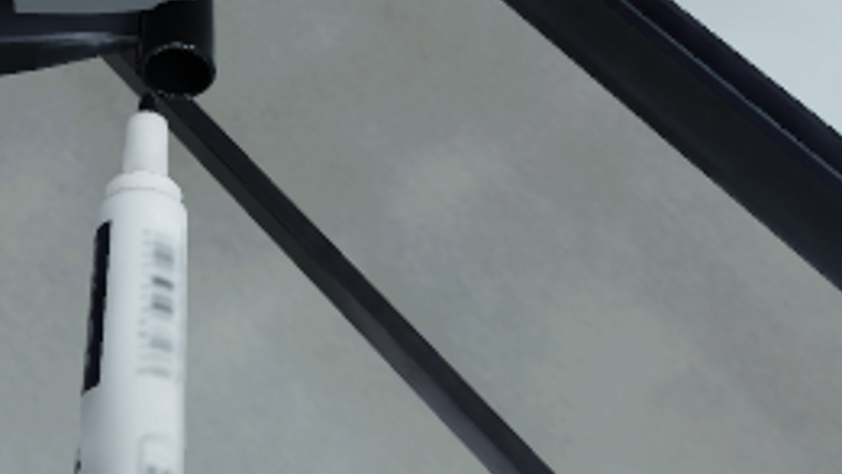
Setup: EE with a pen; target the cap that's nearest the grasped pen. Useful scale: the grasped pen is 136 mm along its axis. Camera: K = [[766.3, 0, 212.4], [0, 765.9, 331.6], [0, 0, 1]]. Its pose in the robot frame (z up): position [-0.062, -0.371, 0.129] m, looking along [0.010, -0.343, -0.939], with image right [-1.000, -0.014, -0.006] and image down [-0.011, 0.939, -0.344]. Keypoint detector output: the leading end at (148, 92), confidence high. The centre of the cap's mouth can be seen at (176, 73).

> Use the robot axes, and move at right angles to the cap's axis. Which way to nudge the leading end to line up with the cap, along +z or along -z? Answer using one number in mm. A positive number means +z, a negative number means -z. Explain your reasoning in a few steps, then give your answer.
Move right ≈ 4.9 mm, along [-0.99, 0.01, -0.10]
Move to the far side ≈ -1.9 mm, along [0.10, 0.06, -0.99]
z: 4.9 × -0.1 + -1.9 × -0.99 = 1.4 mm
Final answer: 1.4
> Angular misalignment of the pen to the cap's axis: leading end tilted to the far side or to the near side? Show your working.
If it were straight, the pen would be seen about 49° from end-on
It's seen about 46° from end-on
Its tail end leans 49 - 46 = 3° to the near side, so its leading end points to the far side
Final answer: Far side
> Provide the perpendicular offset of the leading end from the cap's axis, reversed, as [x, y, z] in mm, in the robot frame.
[-5.1, -0.1, 1.4]
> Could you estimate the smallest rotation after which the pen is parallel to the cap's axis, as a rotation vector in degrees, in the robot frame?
[-3, 0, -1]
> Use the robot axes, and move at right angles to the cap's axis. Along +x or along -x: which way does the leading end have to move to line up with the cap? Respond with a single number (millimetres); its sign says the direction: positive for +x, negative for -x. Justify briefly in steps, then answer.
Move right ≈ 4.9 mm, along [-0.99, 0.01, -0.10]
Move to the far side ≈ -1.9 mm, along [0.10, 0.06, -0.99]
x: 4.9 × -0.99 + -1.9 × 0.1 = -5.0 mm
Final answer: -5.0
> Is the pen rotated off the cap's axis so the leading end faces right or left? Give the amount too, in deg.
1 degree left
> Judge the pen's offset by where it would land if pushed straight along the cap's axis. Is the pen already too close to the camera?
No
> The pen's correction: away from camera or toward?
Toward the camera.
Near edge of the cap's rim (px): (178, 49)
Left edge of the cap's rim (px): (144, 70)
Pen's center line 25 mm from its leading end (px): (143, 205)
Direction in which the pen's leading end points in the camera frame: [0.00, -0.89, 0.45]
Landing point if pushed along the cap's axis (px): (149, 78)
